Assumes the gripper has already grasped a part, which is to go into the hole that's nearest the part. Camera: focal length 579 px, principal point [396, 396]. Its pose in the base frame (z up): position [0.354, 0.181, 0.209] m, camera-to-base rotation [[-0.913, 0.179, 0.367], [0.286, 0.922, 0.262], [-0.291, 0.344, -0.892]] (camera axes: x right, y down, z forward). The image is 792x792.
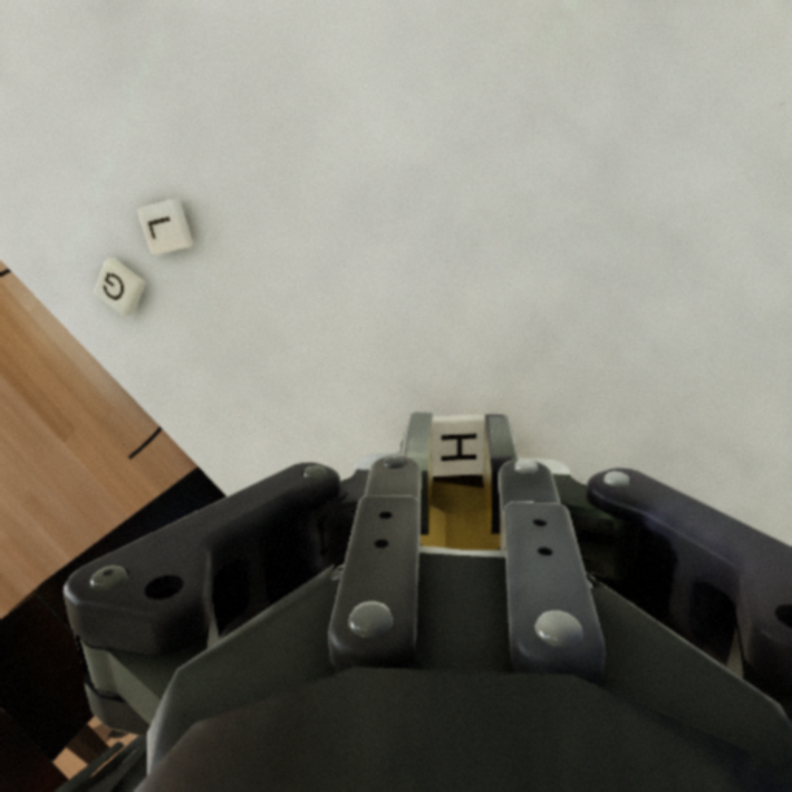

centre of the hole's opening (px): [460, 478]
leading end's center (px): [458, 472]
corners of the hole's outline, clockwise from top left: [430, 469], [495, 478], [492, 488], [425, 479]
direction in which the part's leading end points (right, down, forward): [0.03, 0.94, 0.34]

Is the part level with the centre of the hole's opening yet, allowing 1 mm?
yes
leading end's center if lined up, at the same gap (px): [460, 477]
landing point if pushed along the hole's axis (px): [458, 474]

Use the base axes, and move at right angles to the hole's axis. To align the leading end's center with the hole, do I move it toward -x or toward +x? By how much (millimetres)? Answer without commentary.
1.1 mm -x

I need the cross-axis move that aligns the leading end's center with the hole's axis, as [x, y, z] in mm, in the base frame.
[-1.1, 0.3, 2.8]

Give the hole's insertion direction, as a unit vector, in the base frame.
[0.29, 0.96, 0.00]

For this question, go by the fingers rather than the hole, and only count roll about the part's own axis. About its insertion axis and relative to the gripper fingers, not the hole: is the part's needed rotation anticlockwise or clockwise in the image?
clockwise

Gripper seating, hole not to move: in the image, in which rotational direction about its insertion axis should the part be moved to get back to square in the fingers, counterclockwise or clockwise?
Clockwise

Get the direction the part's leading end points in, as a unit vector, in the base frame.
[0.27, 0.96, 0.01]

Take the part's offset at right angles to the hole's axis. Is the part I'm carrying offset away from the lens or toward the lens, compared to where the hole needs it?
It's offset away from the lens.

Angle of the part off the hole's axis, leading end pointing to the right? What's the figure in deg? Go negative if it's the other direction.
1

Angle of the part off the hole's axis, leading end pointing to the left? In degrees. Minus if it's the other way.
-1

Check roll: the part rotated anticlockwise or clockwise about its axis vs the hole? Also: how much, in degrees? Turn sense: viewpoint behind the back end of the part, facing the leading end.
20° anticlockwise

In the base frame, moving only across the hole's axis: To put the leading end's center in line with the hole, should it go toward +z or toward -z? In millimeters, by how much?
2.8 mm +z

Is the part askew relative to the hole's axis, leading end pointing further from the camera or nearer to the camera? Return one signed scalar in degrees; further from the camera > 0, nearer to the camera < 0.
-1
